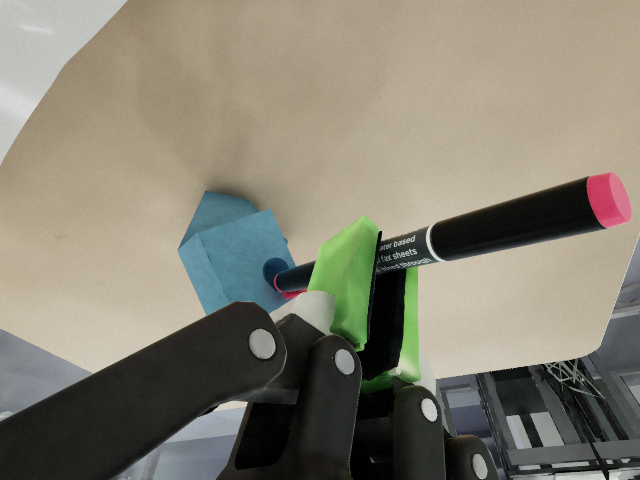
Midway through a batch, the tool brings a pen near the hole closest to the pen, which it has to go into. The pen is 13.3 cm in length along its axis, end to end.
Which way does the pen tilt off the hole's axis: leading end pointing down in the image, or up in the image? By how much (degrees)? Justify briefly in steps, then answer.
Leading end at x=283, y=285
50 mm back along its center line: x=341, y=271
If it were straight, that would be at x=346, y=268
The difference has a component of 1.6 px down in the image
At about 2.61 px/mm, that's 1.6 / 2.61 = 0.6 mm
Its rear end leans asin(0.6 / 50) = 1° that way, so its leading end points up in the image
Answer: up, 1 deg

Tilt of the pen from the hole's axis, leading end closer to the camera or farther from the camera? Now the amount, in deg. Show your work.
If it were straight, the pen would be seen about 30° from end-on
It's seen about 26° from end-on
Its rear end leans 30 - 26 = 4° closer to the camera, so its leading end points farther from the camera
Answer: farther, 4 deg

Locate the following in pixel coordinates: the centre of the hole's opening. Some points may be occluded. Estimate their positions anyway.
x=277, y=274

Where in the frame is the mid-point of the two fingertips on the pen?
x=365, y=263

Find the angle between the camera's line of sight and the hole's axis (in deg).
30 deg

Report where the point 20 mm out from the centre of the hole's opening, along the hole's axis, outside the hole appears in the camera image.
x=298, y=268

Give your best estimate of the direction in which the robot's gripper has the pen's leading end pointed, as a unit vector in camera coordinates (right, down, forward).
[-0.53, 0.22, 0.82]

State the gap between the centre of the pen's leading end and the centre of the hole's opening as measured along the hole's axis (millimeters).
2.3 mm

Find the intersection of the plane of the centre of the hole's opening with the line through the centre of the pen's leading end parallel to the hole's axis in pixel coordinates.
x=281, y=285
